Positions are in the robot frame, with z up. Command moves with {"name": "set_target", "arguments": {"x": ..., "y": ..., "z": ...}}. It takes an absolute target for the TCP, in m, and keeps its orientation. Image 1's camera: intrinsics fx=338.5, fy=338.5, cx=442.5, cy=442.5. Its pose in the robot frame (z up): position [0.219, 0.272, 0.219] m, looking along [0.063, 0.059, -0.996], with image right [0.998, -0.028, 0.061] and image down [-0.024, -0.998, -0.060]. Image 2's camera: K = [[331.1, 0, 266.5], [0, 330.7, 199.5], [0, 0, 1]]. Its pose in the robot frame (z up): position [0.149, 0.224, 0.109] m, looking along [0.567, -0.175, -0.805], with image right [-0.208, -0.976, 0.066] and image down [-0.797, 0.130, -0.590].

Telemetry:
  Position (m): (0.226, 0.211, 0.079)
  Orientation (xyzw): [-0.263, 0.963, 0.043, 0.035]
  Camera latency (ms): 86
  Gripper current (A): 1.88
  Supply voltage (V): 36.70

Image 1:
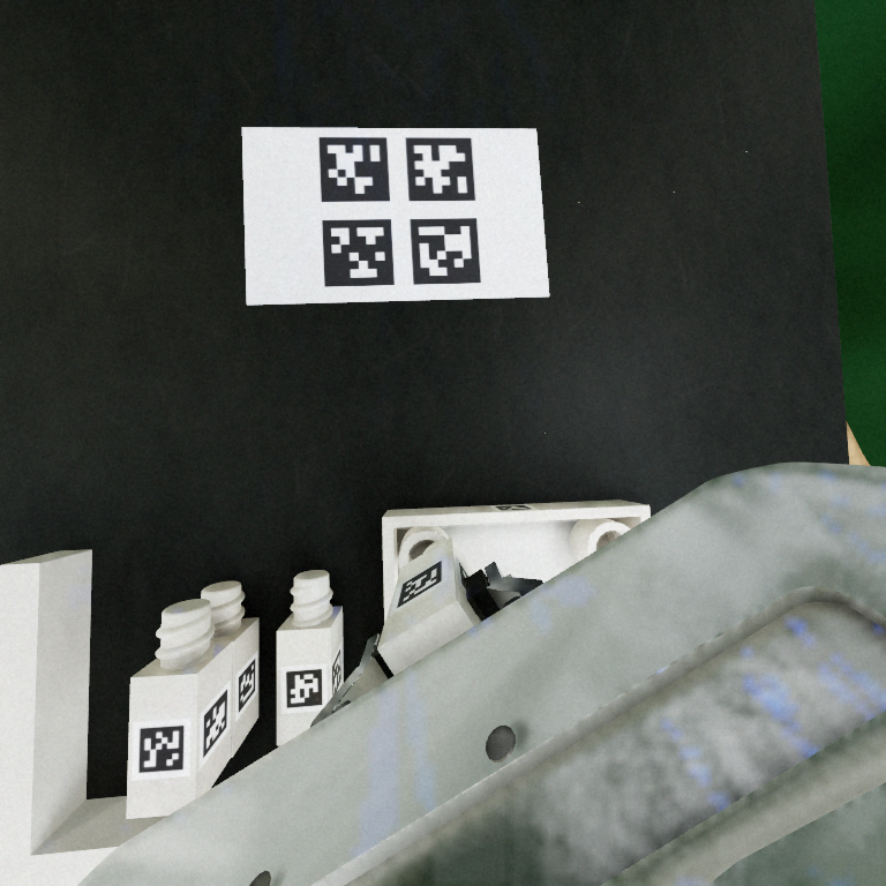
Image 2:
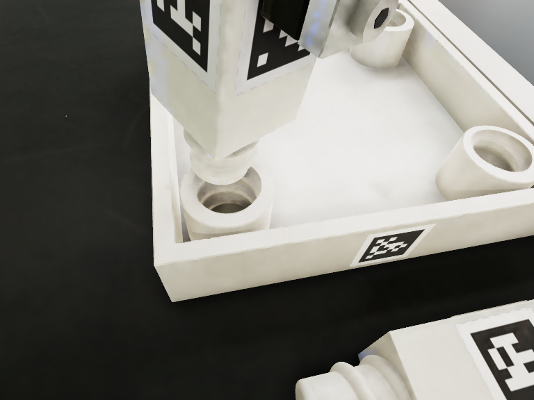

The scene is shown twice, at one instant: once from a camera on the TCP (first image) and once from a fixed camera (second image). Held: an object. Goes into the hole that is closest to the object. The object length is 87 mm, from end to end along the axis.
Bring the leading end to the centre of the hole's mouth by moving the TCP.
{"name": "set_target", "arguments": {"x": 0.218, "y": 0.209, "z": 0.076}}

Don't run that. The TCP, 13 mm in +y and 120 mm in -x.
{"name": "set_target", "arguments": {"x": 0.106, "y": 0.224, "z": 0.079}}
